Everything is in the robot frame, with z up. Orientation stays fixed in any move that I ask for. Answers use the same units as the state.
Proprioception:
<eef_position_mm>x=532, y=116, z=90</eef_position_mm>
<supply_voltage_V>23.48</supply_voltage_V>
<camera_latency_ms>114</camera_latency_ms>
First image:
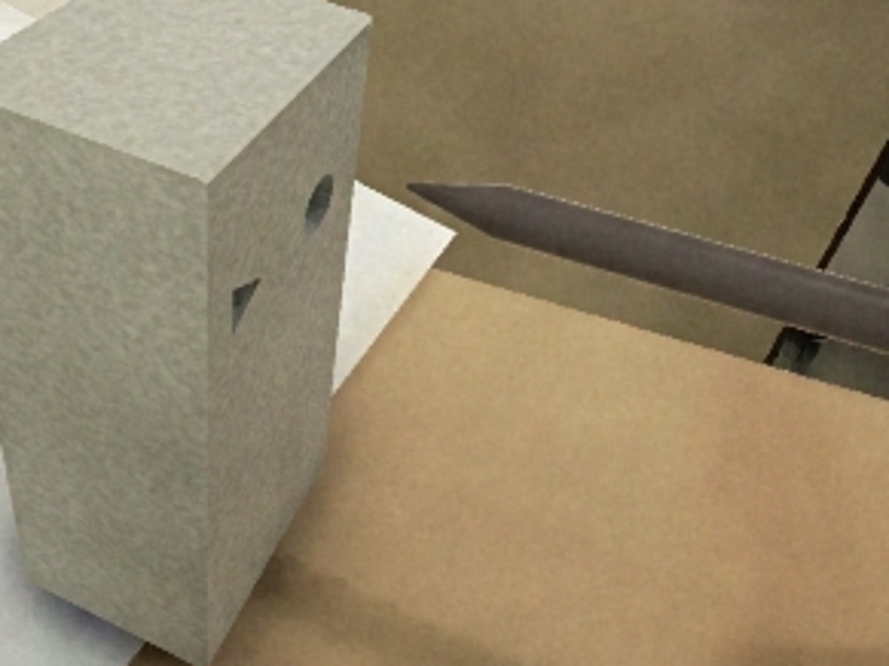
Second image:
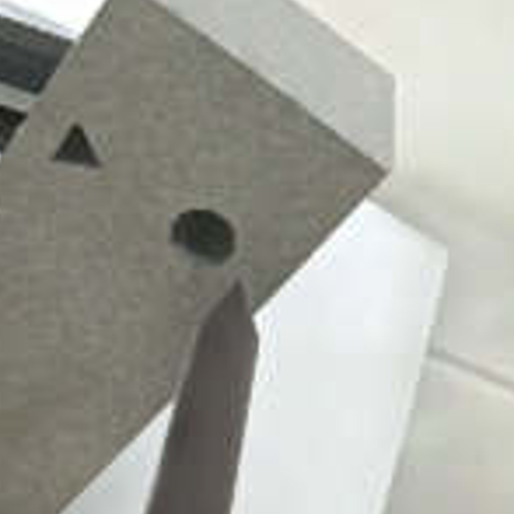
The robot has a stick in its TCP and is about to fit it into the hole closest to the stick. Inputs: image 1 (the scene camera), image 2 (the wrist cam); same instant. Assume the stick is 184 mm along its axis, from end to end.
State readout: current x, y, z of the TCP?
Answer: x=532, y=116, z=90

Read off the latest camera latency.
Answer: 114 ms
